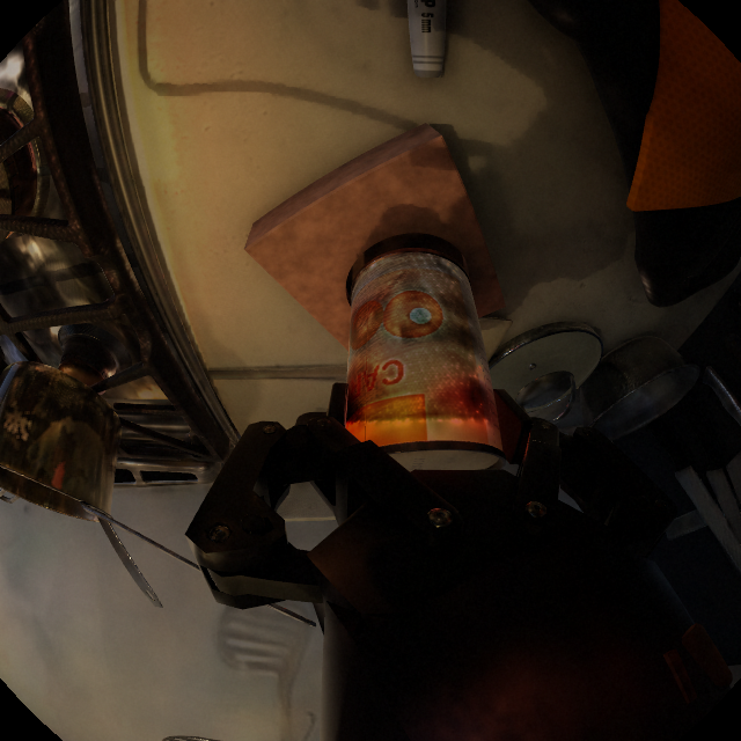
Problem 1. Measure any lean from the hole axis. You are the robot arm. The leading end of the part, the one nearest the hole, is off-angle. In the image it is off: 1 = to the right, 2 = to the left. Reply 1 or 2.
1
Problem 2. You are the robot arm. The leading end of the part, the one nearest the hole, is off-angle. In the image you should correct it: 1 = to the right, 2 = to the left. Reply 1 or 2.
2
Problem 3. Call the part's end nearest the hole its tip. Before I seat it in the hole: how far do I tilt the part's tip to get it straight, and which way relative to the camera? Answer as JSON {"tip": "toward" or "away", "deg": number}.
{"tip": "away", "deg": 2.9}
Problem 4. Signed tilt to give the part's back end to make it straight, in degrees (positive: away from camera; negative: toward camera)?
-2.9°
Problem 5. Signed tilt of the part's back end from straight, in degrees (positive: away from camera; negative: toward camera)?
+2.9°
